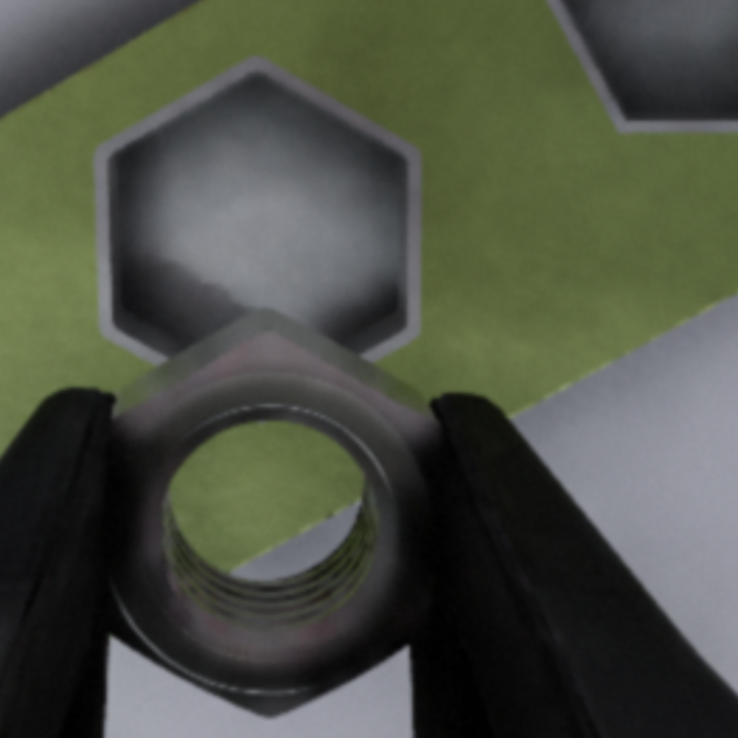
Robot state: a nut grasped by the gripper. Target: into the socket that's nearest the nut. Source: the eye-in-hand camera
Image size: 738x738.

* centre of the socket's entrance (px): (258, 243)
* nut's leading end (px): (266, 479)
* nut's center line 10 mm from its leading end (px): (269, 522)
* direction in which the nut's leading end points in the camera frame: [-0.01, -0.07, 1.00]
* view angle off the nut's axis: 17 degrees
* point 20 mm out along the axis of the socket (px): (257, 293)
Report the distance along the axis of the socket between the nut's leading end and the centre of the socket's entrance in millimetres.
Hard to tell from nearly end-on: about 15 to 28 mm. A side view would help.
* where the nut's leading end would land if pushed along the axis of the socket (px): (265, 383)
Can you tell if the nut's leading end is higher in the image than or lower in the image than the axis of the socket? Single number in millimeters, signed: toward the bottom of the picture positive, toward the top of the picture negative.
13.4
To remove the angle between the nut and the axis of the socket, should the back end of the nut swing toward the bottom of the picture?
yes
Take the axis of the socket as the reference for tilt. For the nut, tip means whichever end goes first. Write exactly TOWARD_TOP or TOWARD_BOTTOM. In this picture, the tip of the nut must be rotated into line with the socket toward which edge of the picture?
TOWARD_TOP
